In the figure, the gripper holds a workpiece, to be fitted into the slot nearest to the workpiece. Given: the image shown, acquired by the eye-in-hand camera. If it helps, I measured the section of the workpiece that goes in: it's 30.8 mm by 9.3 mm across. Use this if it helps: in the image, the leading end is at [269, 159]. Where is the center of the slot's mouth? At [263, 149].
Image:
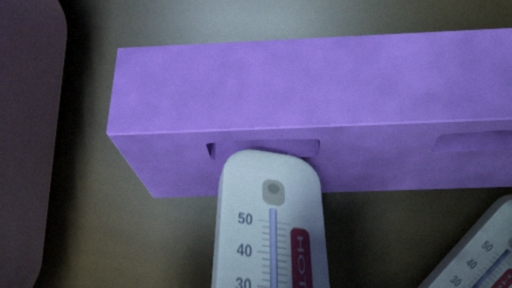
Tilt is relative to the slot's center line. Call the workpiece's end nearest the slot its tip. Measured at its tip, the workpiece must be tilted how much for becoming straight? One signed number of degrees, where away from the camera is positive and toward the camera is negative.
-15°
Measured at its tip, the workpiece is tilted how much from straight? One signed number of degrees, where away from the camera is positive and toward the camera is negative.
+15°
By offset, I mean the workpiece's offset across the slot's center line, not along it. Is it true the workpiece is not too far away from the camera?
No
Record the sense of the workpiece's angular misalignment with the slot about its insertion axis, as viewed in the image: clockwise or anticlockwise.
clockwise
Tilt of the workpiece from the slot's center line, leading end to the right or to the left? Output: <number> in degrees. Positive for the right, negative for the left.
0
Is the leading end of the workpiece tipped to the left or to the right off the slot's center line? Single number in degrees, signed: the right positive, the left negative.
0
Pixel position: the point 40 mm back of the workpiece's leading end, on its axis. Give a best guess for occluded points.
[270, 273]
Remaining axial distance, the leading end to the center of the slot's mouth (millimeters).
3 mm
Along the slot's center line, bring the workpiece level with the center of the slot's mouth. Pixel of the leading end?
[269, 151]
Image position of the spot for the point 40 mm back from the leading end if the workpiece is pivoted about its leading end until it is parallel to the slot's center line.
[271, 286]
